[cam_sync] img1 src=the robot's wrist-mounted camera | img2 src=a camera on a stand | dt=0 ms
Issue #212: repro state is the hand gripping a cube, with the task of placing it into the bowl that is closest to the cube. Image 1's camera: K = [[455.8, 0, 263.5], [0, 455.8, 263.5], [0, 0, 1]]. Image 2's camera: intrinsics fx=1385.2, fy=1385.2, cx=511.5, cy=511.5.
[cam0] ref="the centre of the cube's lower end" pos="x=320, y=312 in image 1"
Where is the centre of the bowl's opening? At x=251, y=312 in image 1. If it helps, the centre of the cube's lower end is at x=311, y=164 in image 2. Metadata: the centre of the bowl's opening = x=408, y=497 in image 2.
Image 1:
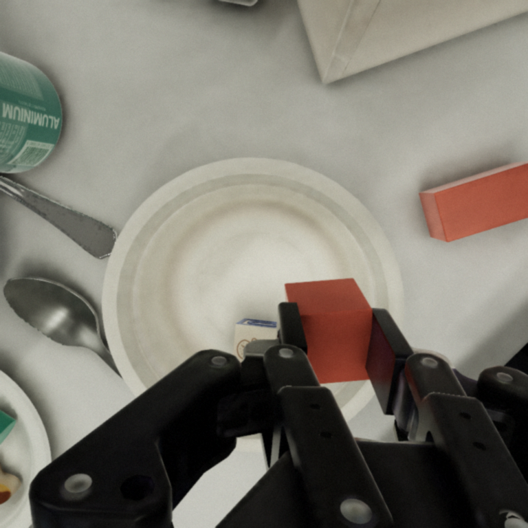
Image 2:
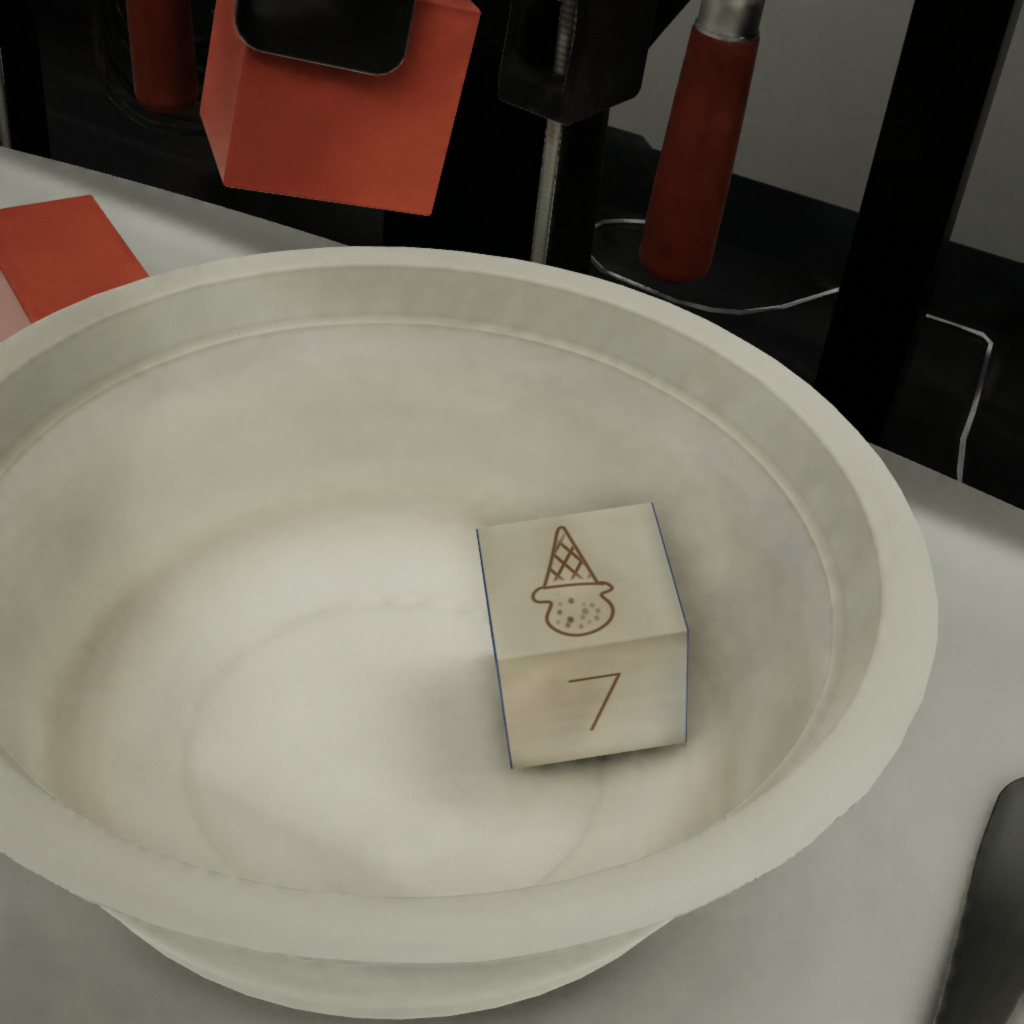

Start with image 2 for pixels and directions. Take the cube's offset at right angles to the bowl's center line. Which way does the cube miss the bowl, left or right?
left
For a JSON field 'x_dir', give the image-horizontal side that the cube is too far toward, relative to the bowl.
left
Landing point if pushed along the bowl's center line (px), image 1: x=313, y=292
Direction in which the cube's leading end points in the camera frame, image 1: [-0.05, -0.35, 0.93]
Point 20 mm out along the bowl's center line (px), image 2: x=413, y=385
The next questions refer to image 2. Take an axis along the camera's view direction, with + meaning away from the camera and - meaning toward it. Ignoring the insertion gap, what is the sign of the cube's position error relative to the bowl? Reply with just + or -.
+
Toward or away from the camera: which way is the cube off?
Away from the camera
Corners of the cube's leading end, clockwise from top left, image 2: x=197, y=114, x=387, y=145, x=432, y=217, x=223, y=187
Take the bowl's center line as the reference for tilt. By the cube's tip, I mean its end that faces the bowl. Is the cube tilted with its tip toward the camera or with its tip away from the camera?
It's tilted 6.6° with its tip toward the camera.
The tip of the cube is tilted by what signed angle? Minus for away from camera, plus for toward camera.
+6.6°
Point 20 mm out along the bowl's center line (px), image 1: x=248, y=323
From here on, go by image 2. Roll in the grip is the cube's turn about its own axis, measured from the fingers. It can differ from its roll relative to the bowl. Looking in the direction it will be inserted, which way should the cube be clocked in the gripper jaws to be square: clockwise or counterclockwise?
Clockwise
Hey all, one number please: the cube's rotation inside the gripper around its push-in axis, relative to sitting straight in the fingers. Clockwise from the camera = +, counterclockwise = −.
-8.4°
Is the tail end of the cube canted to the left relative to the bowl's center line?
No
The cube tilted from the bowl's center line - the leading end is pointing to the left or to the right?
Left
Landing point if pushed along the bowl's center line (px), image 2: x=313, y=381
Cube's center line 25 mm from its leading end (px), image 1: x=331, y=342
